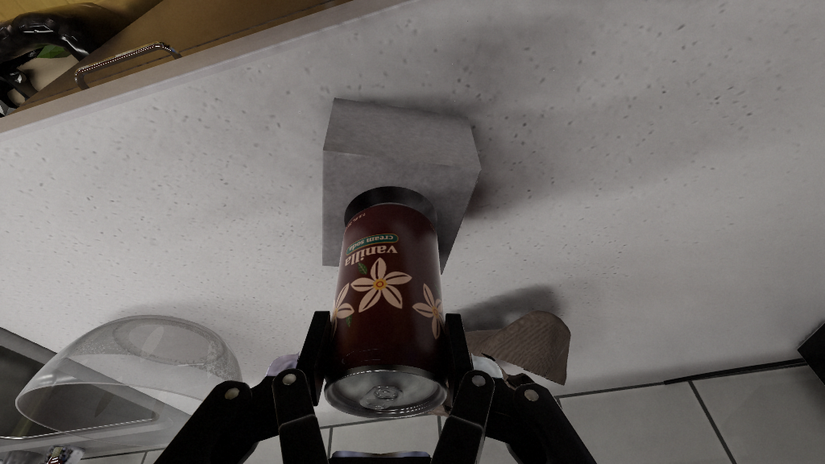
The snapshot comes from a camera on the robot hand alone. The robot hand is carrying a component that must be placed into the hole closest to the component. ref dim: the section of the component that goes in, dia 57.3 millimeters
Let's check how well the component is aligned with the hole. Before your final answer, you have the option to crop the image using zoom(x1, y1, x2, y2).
zoom(150, 104, 510, 464)
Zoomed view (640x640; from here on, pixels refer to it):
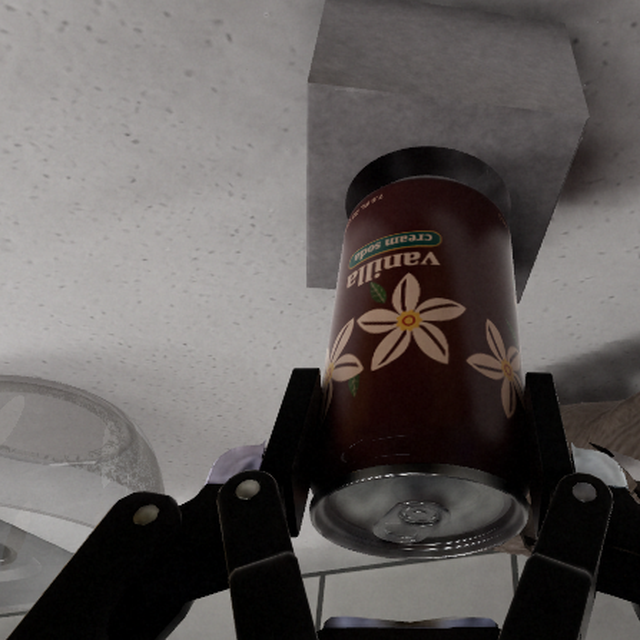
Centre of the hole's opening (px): (428, 210)
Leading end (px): (428, 223)
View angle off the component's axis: 45°
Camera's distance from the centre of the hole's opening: 23.8 cm
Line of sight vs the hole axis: 45°
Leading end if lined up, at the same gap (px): (428, 214)
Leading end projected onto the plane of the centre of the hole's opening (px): (428, 218)
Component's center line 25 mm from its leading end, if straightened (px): (428, 277)
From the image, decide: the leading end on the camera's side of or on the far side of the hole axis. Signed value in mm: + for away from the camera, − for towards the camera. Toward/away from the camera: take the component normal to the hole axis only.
4.4
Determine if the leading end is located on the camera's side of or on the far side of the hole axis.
Far side
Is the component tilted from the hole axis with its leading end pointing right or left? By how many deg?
1° right
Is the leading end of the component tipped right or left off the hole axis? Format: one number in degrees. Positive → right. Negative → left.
1
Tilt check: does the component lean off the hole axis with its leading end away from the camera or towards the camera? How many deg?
1° away
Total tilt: 2°
